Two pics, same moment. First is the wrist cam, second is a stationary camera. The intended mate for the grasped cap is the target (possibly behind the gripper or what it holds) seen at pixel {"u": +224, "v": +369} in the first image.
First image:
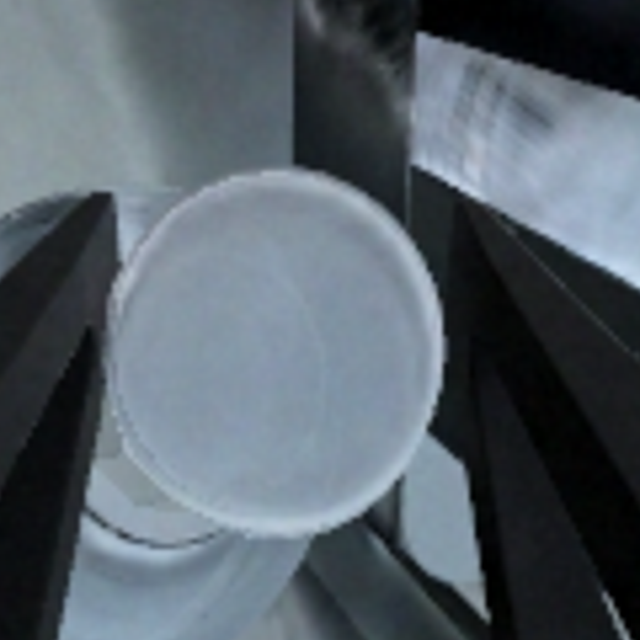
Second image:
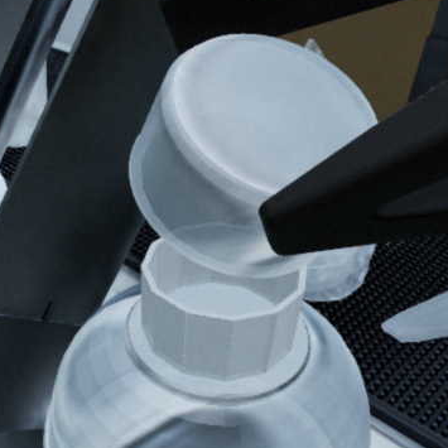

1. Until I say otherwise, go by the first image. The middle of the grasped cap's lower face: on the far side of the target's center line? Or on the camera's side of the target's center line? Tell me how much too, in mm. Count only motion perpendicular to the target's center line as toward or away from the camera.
0.5 mm to the camera's side

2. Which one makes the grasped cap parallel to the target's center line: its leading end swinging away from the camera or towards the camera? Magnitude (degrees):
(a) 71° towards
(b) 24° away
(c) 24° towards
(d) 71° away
c

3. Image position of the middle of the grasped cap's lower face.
[279, 349]

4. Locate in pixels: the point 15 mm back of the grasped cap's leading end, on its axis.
[282, 334]

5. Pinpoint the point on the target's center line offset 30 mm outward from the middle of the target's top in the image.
[317, 335]

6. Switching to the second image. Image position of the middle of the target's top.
[223, 265]

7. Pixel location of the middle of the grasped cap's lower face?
[234, 184]

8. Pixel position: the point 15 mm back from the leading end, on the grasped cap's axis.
[264, 128]

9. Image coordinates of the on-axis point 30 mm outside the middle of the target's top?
[237, 135]

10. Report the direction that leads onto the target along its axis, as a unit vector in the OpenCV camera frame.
[0.01, 0.76, 0.66]

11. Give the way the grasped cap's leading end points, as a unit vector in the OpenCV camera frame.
[-0.19, 0.45, 0.87]

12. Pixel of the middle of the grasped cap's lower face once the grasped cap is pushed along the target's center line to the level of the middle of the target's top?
[225, 266]

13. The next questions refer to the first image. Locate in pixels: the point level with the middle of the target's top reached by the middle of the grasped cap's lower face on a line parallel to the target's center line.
[221, 370]
